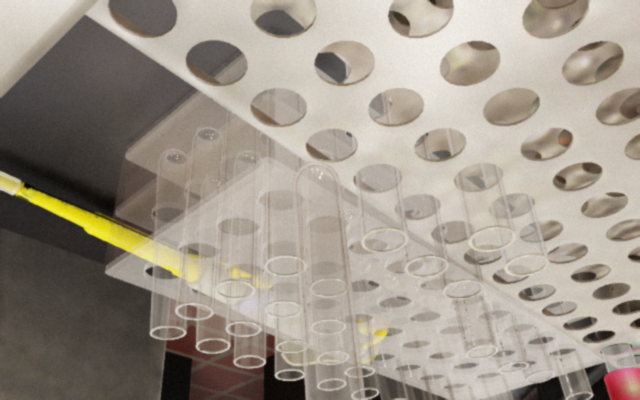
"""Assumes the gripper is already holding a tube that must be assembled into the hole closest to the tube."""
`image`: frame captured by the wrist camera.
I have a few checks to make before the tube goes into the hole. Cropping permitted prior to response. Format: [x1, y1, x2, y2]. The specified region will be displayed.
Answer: [200, 70, 430, 300]
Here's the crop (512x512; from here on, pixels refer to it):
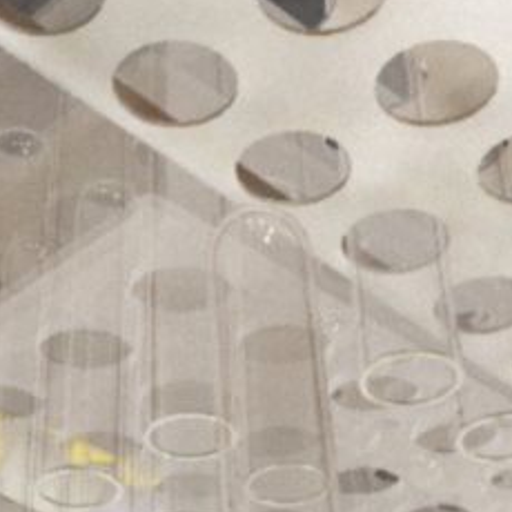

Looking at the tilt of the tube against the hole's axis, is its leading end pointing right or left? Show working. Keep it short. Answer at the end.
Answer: Leading end at (254, 214)
30 mm back along its center line: (276, 454)
If it were straight, that would be at (264, 454)
The difference has a component of 11.8 px right
At about 10.18 px/mm, that's 11.8 / 10.18 = 1.2 mm
Its tail end leans asin(1.2 / 30) = 2° that way, so its leading end points left
=> Left

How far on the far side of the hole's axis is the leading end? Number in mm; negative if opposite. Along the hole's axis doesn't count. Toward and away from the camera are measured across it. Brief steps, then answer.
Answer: Leading end at (254, 214), hole at (293, 169)
Gap along the axis ≈ 3.4 mm
Pushed straight in, it lands at (253, 191)
Its miss has a component of 19.2 px away from the camera
Scale that way ≈ 5.78 px/mm
Offset = 19.2 / 5.78 = 3.3 mm
=> +3.3

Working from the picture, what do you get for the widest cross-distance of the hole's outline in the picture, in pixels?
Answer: 117

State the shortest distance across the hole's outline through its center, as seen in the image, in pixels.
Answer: 75

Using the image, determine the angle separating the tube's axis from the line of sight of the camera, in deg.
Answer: 52

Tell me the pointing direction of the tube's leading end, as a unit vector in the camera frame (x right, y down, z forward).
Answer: [-0.08, -0.81, 0.58]
